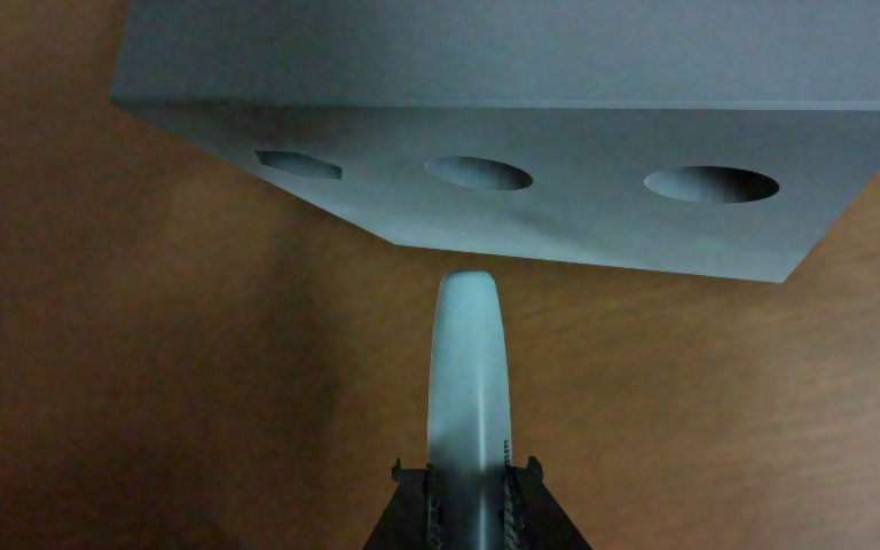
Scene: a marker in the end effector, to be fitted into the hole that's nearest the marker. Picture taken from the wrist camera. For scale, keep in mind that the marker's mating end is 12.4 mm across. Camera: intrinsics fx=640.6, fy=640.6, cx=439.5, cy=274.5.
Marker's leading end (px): (467, 270)

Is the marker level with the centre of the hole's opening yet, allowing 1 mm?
No
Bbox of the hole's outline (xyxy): [425, 156, 533, 190]
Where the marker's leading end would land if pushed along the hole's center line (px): (479, 191)
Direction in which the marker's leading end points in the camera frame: [-0.01, -1.00, 0.07]

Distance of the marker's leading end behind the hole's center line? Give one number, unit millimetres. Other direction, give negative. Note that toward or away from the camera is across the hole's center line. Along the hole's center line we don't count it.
8.9

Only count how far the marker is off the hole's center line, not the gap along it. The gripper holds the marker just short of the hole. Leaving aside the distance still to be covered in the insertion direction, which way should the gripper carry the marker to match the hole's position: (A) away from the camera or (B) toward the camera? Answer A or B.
B
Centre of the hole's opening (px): (478, 174)
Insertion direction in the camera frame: [0.16, -0.98, 0.11]
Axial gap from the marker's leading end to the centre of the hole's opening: 12.1 mm
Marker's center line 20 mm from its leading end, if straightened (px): (445, 406)

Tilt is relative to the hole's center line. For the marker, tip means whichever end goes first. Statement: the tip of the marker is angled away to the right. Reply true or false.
false

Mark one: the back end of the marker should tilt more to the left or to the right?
left
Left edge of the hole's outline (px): (425, 166)

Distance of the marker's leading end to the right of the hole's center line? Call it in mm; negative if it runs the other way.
0.5

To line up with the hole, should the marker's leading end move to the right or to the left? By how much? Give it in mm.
0.5 mm left
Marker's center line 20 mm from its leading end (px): (468, 407)
